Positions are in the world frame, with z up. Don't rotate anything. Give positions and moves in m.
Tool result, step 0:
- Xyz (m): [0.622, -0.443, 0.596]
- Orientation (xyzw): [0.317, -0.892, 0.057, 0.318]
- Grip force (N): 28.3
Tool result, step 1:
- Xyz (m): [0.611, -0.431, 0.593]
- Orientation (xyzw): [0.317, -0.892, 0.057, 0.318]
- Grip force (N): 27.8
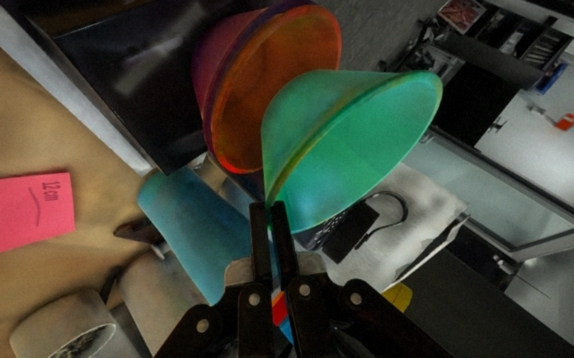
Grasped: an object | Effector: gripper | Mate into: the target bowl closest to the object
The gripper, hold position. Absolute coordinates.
[0.611, -0.431, 0.593]

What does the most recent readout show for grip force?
27.8 N
